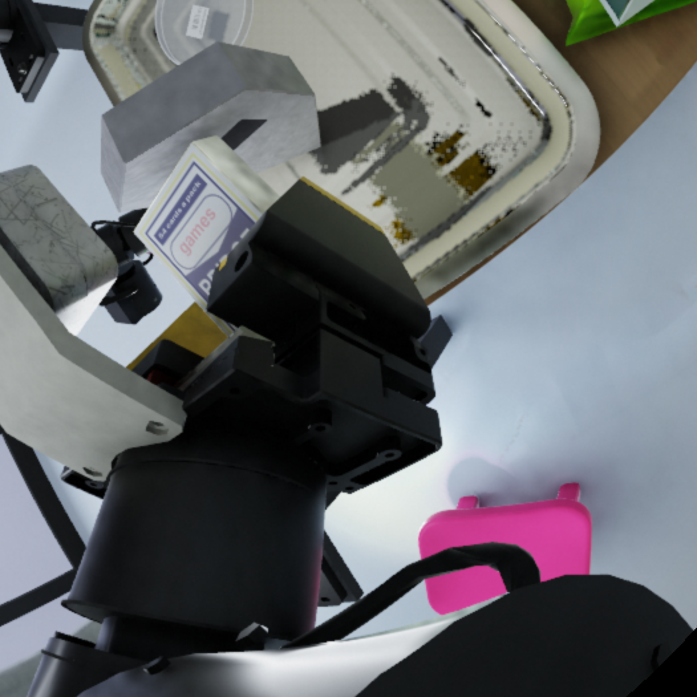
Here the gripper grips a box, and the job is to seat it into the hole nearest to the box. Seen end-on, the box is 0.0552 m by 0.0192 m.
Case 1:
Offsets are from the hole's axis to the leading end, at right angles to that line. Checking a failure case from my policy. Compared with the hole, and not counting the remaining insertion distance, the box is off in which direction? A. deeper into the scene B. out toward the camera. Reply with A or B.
B
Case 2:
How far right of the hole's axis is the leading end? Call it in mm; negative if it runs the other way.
-23.0
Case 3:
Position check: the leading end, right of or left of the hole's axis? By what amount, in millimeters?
23.0 mm left
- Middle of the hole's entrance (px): (215, 155)
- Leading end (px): (172, 184)
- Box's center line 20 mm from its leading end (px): (204, 217)
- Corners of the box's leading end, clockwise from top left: (190, 140), (217, 133), (157, 220), (131, 232)
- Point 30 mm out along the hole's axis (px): (245, 211)
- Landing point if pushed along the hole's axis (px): (164, 168)
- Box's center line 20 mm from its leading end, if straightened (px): (193, 225)
